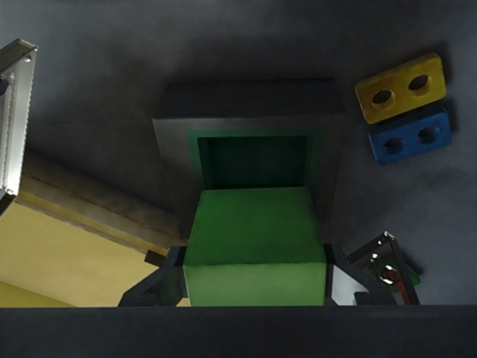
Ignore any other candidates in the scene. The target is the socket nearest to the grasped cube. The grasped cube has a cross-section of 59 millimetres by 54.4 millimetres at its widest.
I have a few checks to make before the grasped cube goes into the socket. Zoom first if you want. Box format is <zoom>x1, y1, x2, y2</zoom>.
<zoom>140, 30, 430, 320</zoom>
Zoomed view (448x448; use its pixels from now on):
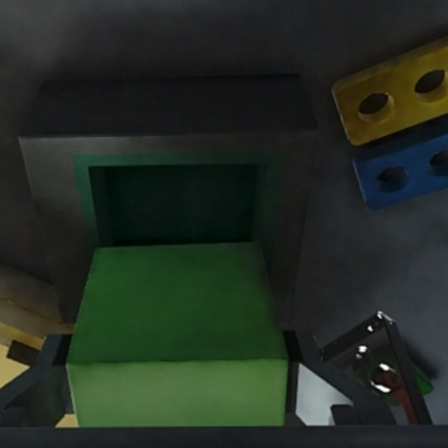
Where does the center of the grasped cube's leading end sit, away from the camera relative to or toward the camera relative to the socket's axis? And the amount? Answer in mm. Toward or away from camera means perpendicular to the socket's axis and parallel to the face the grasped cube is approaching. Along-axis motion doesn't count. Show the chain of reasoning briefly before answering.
Leading end at [180, 305], socket at [179, 229]
Gap along the axis ≈ 10.6 mm
Pushed straight in, it lands at [180, 285]
Its miss has a component of 56.6 px away from the camera
Scale that way ≈ 1.95 px/mm
Offset = 56.6 / 1.95 = 29.0 mm
=> Away, 29.0 mm
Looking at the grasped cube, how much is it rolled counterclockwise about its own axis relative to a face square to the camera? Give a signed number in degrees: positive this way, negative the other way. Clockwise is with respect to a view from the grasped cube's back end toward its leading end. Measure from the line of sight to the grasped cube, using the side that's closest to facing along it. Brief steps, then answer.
Across its leading end, its midline runs from [103, 307] to [258, 303]
Square to the camera, that would run from [103, 305] to [257, 306]
So it's rolled about 2° counterclockwise
=> 2
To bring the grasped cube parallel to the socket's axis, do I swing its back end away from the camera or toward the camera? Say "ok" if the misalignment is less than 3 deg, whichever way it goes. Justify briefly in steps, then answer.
Leading end at [180, 305]
50 mm back along its center line: [180, 404]
If it were straight, that would be at [177, 423]
The difference has a component of 17.2 px toward the camera
At about 1.82 px/mm, that's 17.2 / 1.82 = 9.5 mm
Its back end leans asin(9.5 / 50) = 11° that way, so its leading end points away from the camera
=> Away
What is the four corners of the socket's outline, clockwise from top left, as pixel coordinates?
[87, 166], [268, 162], [257, 283], [105, 283]
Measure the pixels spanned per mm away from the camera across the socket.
2.1
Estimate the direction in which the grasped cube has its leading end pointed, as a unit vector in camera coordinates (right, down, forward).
[0.04, -0.48, 0.88]
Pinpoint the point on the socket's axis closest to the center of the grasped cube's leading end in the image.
[178, 248]
